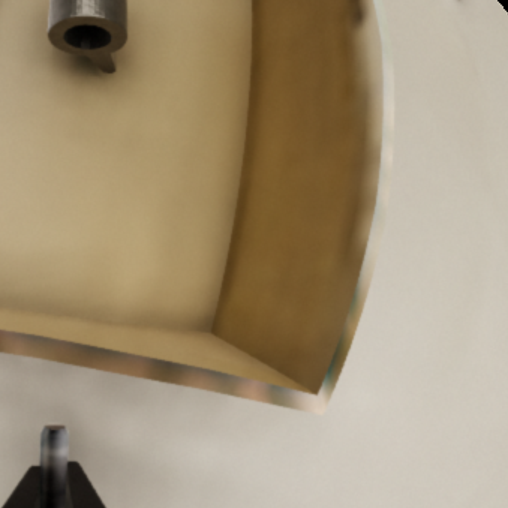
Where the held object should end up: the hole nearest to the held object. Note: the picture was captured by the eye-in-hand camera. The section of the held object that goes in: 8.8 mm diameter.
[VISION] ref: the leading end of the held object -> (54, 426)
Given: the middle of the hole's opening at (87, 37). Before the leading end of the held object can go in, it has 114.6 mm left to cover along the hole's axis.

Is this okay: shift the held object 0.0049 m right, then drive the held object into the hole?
No. Swing the held object's tail end 4° away from the camera, pivoting on its leading end. Then make that move, and push it straight in.
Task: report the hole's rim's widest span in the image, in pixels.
48 px
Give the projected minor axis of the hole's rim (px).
24 px
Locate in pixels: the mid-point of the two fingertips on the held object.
(53, 479)
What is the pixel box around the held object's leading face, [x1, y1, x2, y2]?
[41, 421, 68, 430]
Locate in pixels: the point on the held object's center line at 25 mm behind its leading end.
(52, 500)
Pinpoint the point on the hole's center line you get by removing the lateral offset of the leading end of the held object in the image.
(71, 426)
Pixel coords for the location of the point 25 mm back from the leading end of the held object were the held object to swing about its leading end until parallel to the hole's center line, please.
(52, 498)
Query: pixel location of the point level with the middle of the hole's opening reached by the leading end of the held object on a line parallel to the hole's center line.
(70, 36)
